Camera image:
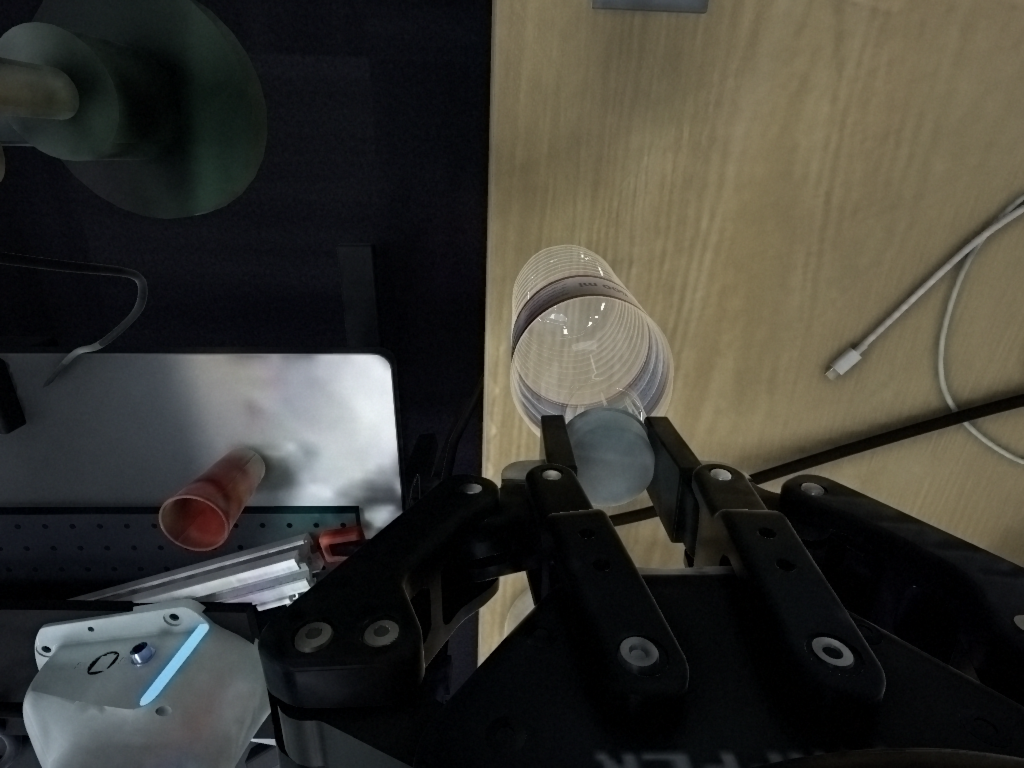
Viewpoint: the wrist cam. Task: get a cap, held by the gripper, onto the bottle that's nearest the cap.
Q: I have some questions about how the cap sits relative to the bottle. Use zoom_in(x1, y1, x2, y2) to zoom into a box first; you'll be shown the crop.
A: zoom_in(510, 380, 690, 560)
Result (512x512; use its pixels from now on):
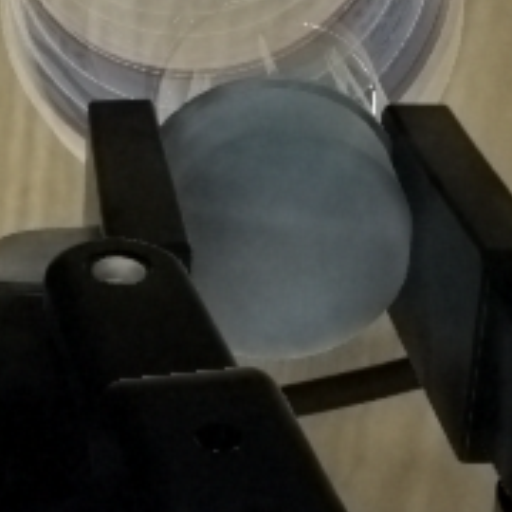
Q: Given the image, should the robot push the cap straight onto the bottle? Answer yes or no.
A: No. Shift the cap 3 mm right and 2 mm to the near side. Then push it straight on.
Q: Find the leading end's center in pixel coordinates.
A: (265, 194)
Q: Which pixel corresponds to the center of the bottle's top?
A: (285, 156)
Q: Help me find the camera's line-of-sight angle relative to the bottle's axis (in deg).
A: 30°
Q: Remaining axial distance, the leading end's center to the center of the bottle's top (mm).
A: 3 mm
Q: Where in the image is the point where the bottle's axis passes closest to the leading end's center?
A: (289, 170)
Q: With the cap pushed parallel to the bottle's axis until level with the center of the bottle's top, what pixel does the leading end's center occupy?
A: (261, 181)
